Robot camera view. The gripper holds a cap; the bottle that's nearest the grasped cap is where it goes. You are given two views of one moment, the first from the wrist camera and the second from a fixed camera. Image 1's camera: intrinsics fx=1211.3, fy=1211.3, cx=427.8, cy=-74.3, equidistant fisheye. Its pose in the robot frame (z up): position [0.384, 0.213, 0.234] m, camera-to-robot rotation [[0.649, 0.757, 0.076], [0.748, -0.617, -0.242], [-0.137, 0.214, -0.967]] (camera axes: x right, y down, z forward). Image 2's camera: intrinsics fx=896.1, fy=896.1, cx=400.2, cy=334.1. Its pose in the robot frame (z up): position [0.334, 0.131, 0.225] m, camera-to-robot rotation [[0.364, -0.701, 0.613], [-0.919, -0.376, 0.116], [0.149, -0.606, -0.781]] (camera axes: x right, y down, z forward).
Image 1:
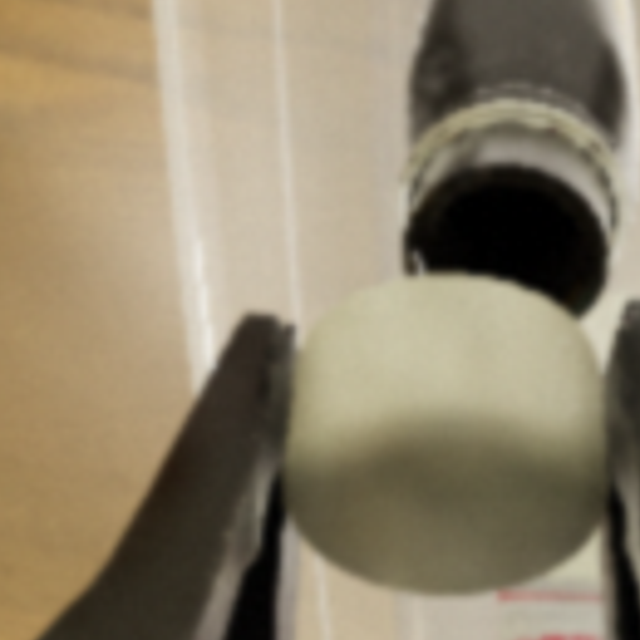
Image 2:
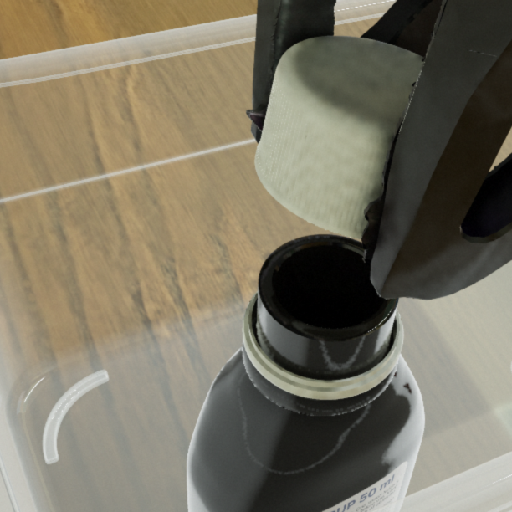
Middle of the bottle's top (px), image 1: (504, 260)
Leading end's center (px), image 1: (448, 386)
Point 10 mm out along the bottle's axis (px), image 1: (497, 303)
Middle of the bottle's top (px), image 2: (329, 283)
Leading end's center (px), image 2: (355, 181)
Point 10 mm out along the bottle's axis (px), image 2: (335, 243)
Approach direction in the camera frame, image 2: [-0.15, 0.61, 0.78]
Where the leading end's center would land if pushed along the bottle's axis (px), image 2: (338, 297)
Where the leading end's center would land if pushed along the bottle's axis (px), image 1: (476, 259)

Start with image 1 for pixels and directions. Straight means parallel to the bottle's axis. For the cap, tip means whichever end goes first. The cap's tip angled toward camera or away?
toward

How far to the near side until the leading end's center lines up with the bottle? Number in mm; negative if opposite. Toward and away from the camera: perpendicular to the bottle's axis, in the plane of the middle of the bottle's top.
0.5

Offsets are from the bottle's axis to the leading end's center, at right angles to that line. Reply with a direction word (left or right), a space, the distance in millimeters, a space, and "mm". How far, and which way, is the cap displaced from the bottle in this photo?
left 3.3 mm

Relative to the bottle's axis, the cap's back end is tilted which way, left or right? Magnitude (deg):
Right, 8°
